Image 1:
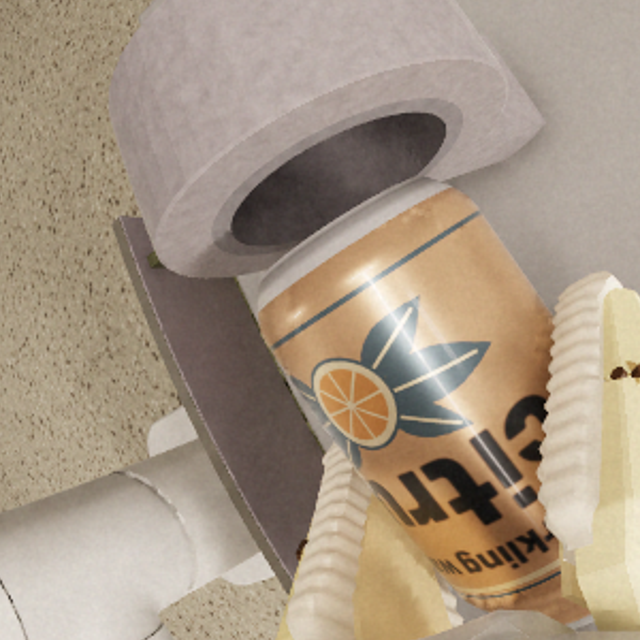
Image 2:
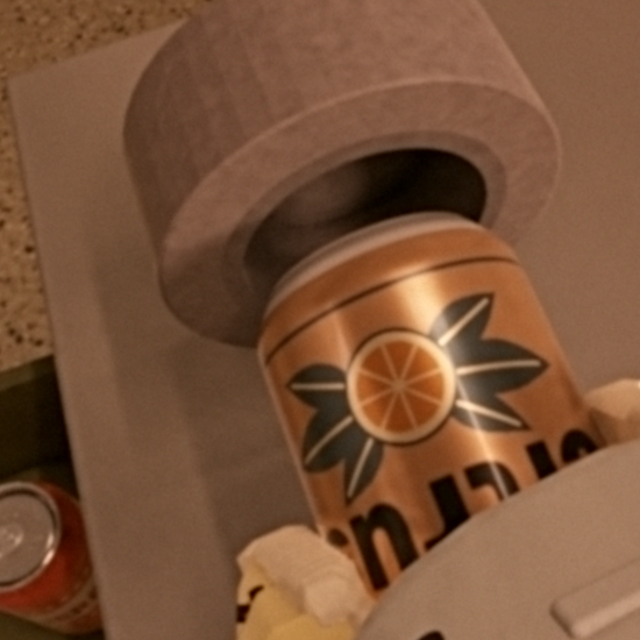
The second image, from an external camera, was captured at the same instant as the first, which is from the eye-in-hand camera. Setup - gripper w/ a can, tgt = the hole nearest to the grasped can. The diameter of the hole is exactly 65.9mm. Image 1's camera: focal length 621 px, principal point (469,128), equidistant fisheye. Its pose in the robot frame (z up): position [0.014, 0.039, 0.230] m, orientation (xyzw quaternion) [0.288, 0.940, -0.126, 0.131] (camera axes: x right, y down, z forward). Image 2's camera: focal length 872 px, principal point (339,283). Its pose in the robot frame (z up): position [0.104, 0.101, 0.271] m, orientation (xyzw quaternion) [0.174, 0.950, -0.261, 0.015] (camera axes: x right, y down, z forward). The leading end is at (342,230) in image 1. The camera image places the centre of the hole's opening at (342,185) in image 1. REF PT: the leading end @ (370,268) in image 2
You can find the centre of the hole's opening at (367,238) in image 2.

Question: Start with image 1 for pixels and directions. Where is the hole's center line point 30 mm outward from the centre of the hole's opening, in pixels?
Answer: (394,280)
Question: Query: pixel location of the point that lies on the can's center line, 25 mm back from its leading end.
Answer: (395,310)
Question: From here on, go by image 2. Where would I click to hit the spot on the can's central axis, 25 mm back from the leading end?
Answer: (409,362)
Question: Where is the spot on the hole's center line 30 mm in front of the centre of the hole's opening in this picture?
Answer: (410,336)
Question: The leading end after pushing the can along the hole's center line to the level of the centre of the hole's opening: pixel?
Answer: (353,228)
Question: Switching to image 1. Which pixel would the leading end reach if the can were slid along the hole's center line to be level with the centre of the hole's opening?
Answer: (321,190)
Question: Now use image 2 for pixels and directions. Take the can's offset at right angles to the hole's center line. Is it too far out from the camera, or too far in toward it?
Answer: Too far in toward the camera, 6.8 mm.
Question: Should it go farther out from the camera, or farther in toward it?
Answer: Farther out from the camera, 6.8 mm.
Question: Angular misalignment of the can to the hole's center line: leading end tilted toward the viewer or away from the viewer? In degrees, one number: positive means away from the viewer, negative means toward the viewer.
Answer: -10
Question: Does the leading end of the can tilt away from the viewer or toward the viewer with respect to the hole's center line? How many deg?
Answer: toward, 10 degrees
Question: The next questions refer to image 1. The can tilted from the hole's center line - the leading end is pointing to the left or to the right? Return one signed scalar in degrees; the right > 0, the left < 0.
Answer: -5
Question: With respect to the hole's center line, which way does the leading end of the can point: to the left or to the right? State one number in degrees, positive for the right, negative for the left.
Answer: -5
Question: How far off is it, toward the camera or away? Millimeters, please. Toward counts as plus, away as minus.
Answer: +4.5 mm
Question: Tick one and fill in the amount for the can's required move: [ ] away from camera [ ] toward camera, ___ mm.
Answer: Away from camera, 4.5 mm
